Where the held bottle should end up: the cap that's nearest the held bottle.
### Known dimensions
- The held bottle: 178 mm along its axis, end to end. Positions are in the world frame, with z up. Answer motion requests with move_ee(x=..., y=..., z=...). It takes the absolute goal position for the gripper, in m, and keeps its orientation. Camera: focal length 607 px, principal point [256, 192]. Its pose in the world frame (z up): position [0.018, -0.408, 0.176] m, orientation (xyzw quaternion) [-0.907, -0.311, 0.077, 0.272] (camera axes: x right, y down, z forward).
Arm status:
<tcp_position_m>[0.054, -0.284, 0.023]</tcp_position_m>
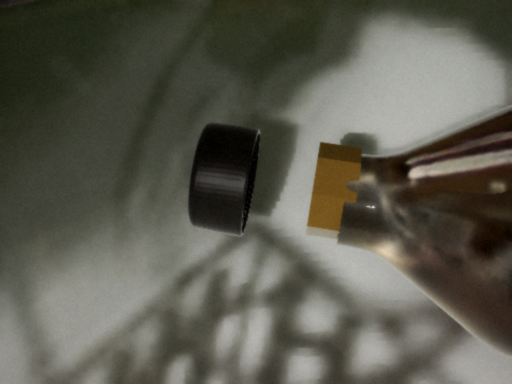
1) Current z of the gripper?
0.023
